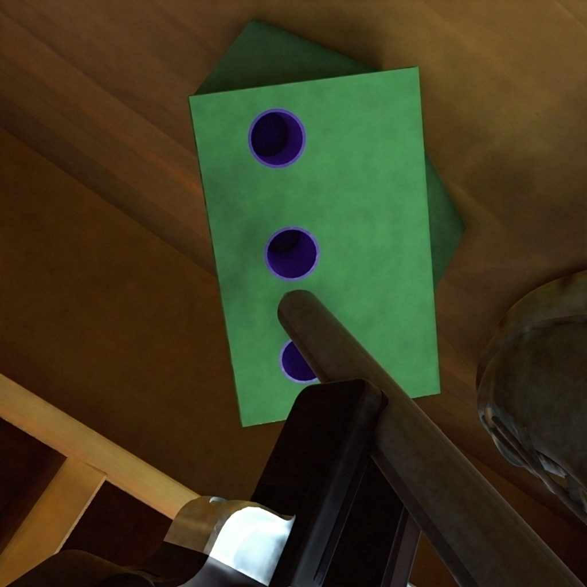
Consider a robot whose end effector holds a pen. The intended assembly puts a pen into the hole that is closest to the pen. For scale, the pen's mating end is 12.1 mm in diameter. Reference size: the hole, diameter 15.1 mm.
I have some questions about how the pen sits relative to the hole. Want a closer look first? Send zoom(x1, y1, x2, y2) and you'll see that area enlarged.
zoom(210, 160, 410, 360)
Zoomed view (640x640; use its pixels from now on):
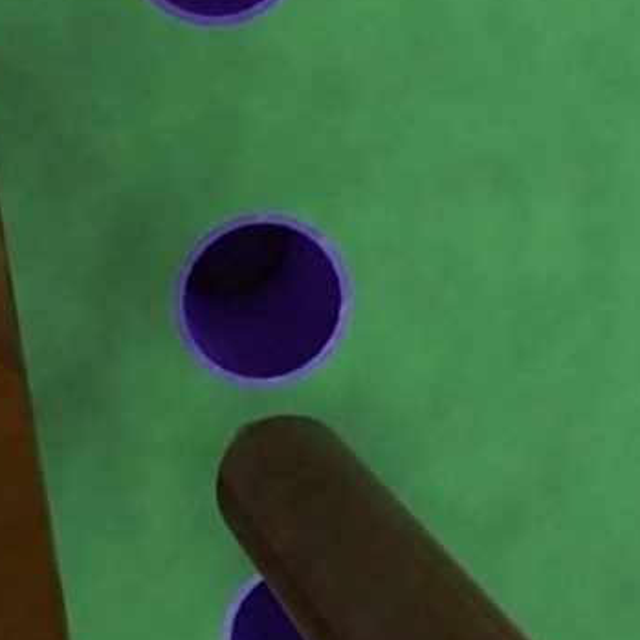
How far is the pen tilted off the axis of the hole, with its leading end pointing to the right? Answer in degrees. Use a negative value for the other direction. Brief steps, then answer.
Leading end at (249, 437)
30 mm back along its center line: (347, 561)
If it were straight, that would be at (294, 546)
The difference has a component of 54.3 px to the right
At about 13.09 px/mm, that's 54.3 / 13.09 = 4.1 mm
Its tail end leans asin(4.1 / 30) = 8° that way, so its leading end points to the left
Answer: -8
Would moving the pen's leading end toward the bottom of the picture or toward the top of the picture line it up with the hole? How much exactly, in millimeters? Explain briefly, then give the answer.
Leading end at (249, 437), hole at (262, 301)
Gap along the axis ≈ 15.9 mm
Pushed straight in, it lands at (230, 392)
Its miss has a component of 90.2 px toward the bottom of the picture
Scale that way ≈ 10.17 px/mm
Offset = 90.2 / 10.17 = 8.9 mm
Answer: up, 8.9 mm
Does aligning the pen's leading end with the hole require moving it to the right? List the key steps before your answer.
Leading end at (249, 437), hole at (262, 301)
Gap along the axis ≈ 15.9 mm
Pushed straight in, it lands at (230, 392)
Its miss has a component of 32.2 px to the left
Scale that way ≈ 10.39 px/mm
Offset = 32.2 / 10.39 = 3.1 mm
Answer: yes
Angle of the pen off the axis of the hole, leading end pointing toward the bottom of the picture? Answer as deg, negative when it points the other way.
-3
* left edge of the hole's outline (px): (183, 303)
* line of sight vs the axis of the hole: 14°
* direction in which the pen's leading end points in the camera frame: [-0.26, -0.31, 0.92]
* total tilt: 8°
